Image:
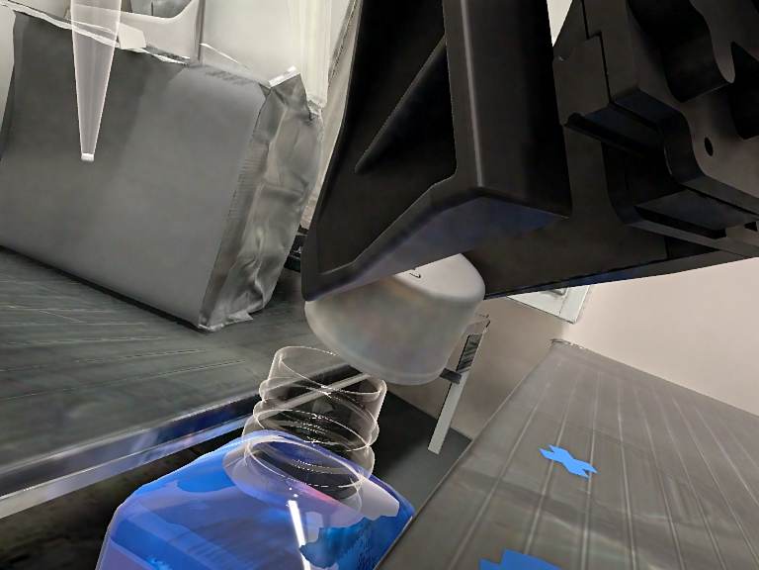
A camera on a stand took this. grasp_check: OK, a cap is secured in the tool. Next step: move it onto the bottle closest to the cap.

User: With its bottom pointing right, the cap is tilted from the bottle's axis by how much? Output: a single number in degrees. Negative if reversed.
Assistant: -8
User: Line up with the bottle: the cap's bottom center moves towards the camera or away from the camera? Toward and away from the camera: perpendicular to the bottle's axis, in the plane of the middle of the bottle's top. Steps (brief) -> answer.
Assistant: Bottom at (375, 332), bottle at (331, 368)
Gap along the axis ≈ 15.3 mm
Pushed straight on, it lands at (357, 384)
Its miss has a component of 7.1 px towards the camera
Scale that way ≈ 1.09 px/mm
Offset = 7.1 / 1.09 = 6.5 mm
Answer: Away
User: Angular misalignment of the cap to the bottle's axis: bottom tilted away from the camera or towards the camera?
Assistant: Away
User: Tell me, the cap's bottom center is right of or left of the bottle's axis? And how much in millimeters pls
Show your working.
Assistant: Bottom at (375, 332), bottle at (331, 368)
Gap along the axis ≈ 15.3 mm
Pushed straight on, it lands at (357, 384)
Its miss has a component of 29.4 px right
Scale that way ≈ 3.63 px/mm
Offset = 29.4 / 3.63 = 8.1 mm
Answer: 8.1 mm right
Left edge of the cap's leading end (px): (306, 298)
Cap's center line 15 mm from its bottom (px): (400, 287)
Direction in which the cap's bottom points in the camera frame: [-0.42, 0.80, 0.43]
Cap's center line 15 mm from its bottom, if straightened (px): (394, 279)
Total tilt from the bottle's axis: 20 degrees
